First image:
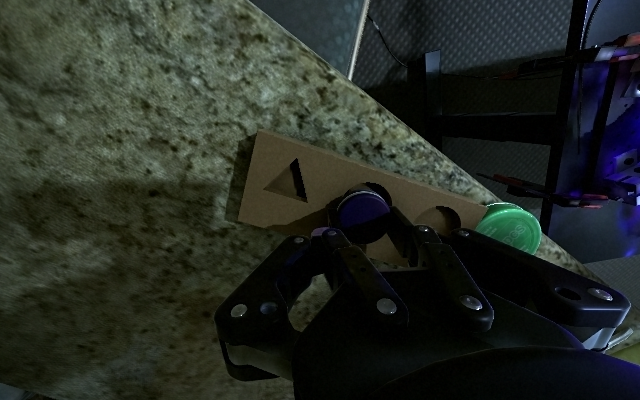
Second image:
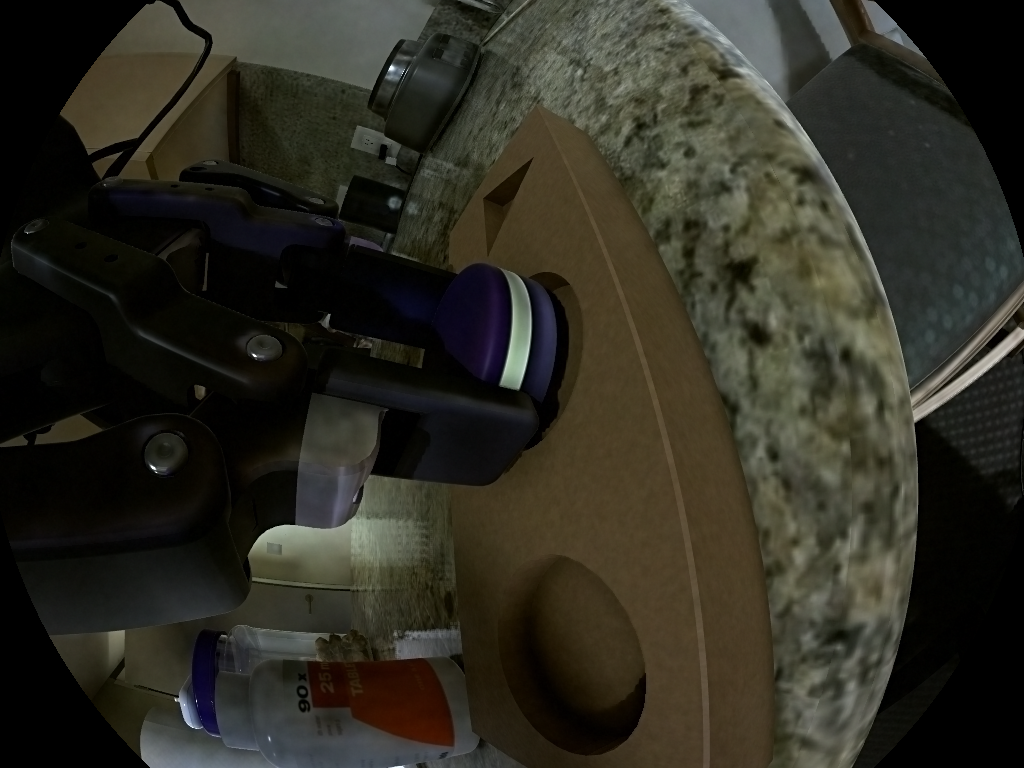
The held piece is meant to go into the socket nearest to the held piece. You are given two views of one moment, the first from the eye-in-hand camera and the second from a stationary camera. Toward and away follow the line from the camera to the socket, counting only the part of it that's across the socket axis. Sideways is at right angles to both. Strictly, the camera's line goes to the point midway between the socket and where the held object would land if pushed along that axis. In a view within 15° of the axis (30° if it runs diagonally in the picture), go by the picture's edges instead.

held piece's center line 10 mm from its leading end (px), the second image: [465, 352]
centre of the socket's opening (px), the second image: [520, 359]
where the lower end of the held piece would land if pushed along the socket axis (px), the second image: [506, 362]
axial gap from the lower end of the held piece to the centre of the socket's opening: 0.6 mm
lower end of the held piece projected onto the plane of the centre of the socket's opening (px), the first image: [360, 213]

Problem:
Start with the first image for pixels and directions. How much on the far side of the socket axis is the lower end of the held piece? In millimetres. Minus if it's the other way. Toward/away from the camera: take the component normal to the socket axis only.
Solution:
+1.8
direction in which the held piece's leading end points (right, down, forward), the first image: [-0.02, -0.34, 0.94]
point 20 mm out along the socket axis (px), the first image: [372, 218]
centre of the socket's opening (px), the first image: [365, 207]
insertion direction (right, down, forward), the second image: [0.85, 0.18, 0.50]
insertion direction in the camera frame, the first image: [-0.02, -0.34, 0.94]
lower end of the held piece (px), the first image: [360, 213]
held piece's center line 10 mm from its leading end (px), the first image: [363, 218]
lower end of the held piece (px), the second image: [504, 361]
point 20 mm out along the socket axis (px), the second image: [435, 338]
